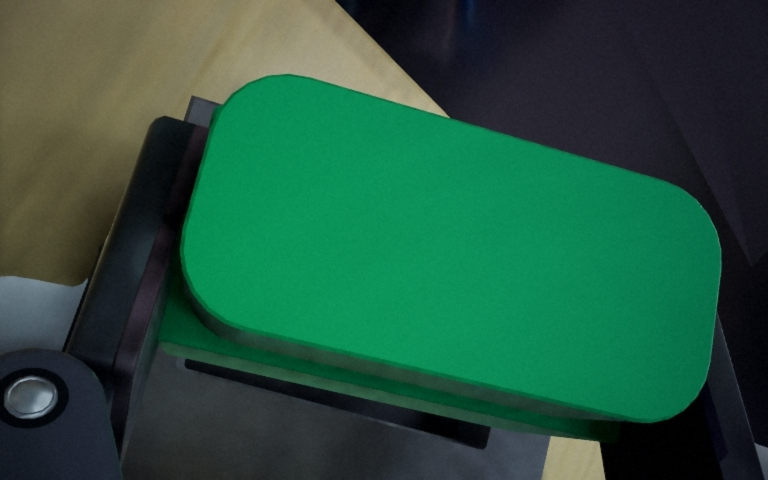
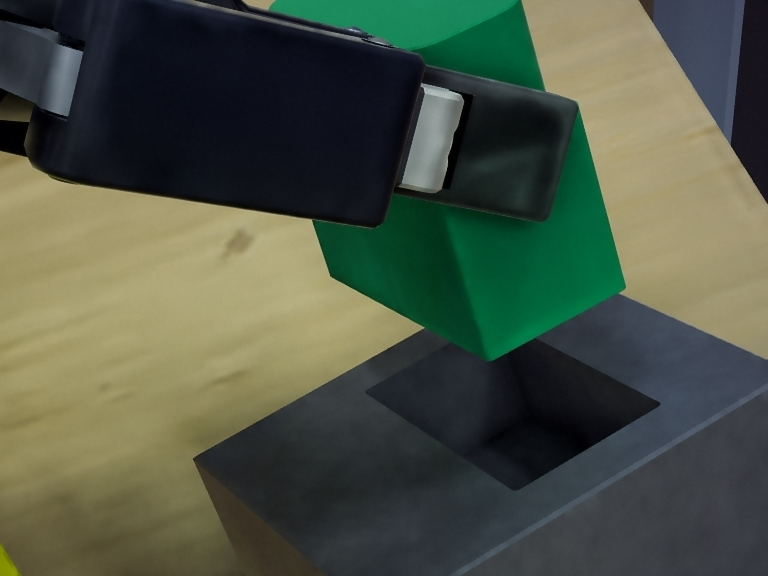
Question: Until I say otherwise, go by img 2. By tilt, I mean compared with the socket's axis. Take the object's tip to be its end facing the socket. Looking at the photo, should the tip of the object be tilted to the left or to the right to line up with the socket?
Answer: To the right.
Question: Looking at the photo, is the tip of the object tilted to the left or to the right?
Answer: To the left.
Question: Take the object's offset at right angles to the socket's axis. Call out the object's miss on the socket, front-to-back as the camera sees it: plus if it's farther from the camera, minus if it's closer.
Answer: +3.3 mm
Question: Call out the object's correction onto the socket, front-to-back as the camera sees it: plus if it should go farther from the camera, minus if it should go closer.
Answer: -3.3 mm
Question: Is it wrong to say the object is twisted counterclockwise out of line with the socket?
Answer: No
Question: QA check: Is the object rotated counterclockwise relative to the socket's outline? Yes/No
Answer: Yes
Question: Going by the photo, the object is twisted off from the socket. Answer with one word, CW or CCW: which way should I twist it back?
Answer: CW
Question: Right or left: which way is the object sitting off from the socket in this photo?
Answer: right
